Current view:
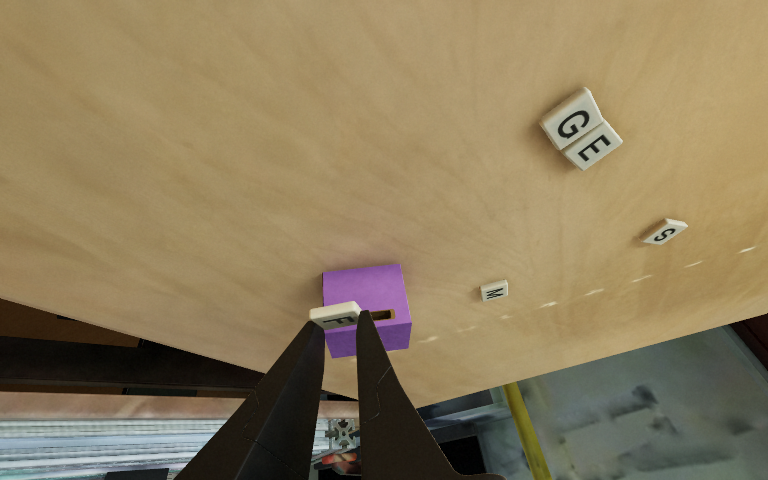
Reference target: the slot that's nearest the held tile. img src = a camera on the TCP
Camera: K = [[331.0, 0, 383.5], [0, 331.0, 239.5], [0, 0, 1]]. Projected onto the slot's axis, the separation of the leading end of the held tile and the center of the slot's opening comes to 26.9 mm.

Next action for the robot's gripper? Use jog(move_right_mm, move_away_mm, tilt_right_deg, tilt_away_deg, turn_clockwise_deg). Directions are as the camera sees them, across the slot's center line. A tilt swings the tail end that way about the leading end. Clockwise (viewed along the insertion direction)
jog(13.0, 13.9, 12, 8, -1)

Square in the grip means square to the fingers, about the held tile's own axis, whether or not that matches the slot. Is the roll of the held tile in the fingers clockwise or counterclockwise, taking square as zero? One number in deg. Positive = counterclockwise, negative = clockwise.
1
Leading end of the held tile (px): (345, 322)
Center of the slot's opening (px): (372, 316)
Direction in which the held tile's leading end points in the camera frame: [0.18, 0.47, 0.86]
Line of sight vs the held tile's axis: 22°
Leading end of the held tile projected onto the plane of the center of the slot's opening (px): (350, 346)
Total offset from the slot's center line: 19.0 mm
